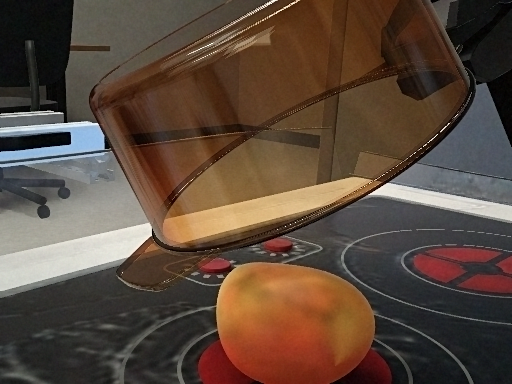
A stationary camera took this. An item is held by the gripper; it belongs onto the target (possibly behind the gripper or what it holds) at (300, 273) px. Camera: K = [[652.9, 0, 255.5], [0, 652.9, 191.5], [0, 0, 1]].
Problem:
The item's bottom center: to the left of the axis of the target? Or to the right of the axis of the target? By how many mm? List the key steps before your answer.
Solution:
Bottom at [305, 152], target at [300, 273]
Gap along the axis ≈ 31.3 mm
Pushed straight on, it lands at [299, 272]
Its miss has a component of 0.9 px to the left
Scale that way ≈ 3.92 px/mm
Offset = 0.9 / 3.92 = 0.2 mm
Answer: Left, 0.2 mm
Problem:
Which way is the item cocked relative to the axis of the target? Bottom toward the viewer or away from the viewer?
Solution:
Away
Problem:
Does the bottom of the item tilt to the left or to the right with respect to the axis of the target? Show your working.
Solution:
Bottom at [305, 152]
30 mm back along its center line: [248, 42]
If it were straight, that would be at [311, 26]
The difference has a component of 60.9 px to the left
At about 4.28 px/mm, that's 60.9 / 4.28 = 14.2 mm
Its upper end leans asin(14.2 / 30) = 28° that way, so its bottom points to the right
Answer: Right
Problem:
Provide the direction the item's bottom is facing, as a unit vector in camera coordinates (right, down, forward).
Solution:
[0.46, 0.83, 0.31]
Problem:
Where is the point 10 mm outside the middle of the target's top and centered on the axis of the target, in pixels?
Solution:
[302, 236]
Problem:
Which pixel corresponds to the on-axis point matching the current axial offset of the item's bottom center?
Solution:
[306, 152]
